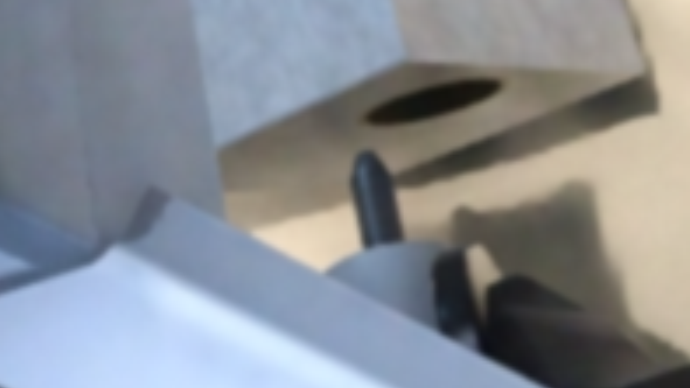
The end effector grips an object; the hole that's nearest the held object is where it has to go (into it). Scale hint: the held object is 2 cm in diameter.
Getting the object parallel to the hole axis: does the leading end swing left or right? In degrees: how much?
left, 1 degree

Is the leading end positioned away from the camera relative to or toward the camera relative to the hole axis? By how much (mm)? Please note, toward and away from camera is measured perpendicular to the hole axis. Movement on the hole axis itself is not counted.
Unclear from this view: probably between 13.0 mm toward and 2.0 mm toward. I'd look again from closer, or from another side.

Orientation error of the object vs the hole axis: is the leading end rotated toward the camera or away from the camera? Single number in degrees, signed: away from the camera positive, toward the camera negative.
13

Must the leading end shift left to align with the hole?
no

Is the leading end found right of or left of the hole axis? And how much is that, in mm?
left, 11.5 mm
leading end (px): [365, 153]
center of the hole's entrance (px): [433, 102]
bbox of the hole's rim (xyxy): [364, 79, 502, 125]
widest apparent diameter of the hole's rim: 142 px
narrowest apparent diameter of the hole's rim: 30 px
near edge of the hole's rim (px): [431, 87]
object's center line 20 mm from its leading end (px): [393, 286]
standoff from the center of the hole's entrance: 5.8 mm
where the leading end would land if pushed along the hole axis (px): [355, 115]
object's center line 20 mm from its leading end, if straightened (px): [398, 292]
